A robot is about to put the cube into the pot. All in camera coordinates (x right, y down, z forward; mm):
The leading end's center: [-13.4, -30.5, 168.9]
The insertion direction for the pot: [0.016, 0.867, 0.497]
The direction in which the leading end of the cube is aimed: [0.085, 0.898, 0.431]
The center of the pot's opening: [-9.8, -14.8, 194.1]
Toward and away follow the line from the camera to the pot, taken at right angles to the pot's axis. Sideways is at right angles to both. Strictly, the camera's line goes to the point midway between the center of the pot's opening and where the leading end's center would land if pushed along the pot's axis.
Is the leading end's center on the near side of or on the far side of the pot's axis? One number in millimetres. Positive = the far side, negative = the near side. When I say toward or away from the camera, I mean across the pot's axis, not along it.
-14

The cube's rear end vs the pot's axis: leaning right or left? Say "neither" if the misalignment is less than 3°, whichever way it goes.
Left

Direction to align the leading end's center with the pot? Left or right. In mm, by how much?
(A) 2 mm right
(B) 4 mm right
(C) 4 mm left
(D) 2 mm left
B

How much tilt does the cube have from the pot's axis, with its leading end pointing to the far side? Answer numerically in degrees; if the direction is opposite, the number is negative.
-4
